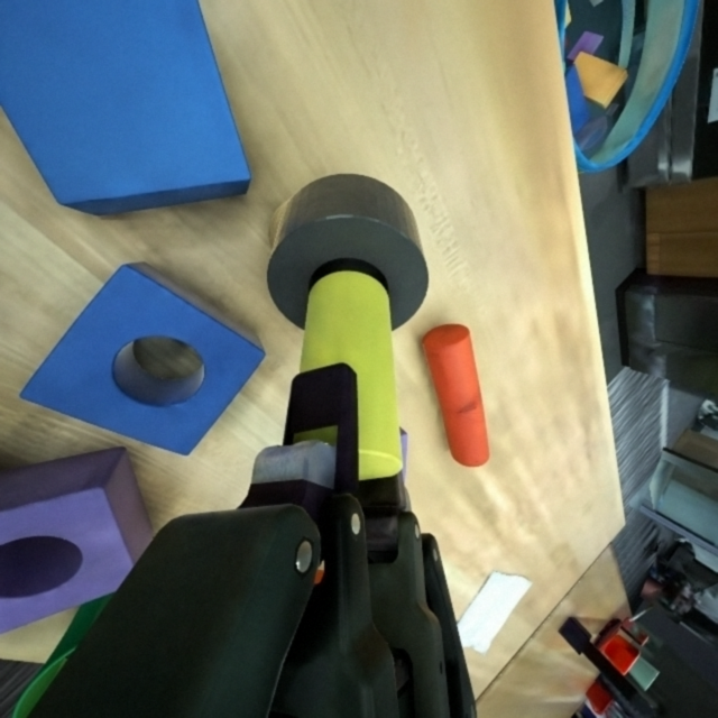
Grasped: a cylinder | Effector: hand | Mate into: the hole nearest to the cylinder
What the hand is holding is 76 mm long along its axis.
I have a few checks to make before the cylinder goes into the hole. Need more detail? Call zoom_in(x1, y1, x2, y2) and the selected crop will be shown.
zoom_in(230, 200, 410, 380)
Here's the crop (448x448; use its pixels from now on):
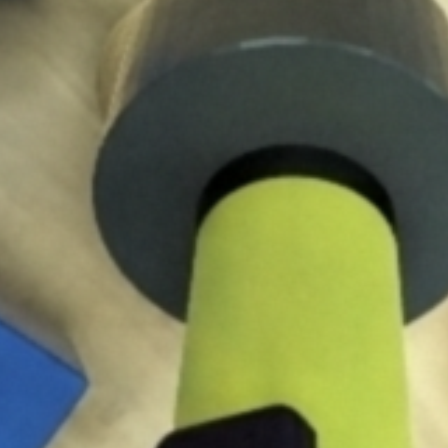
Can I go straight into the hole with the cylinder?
Yes. It's lined up and straight, so guide it straight in.
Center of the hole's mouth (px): (296, 232)
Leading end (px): (297, 256)
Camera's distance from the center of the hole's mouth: 14.1 cm
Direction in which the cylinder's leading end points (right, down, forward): [-0.01, -0.83, 0.55]
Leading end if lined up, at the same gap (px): (296, 256)
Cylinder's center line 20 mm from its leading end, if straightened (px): (296, 338)
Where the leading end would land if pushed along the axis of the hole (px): (297, 232)
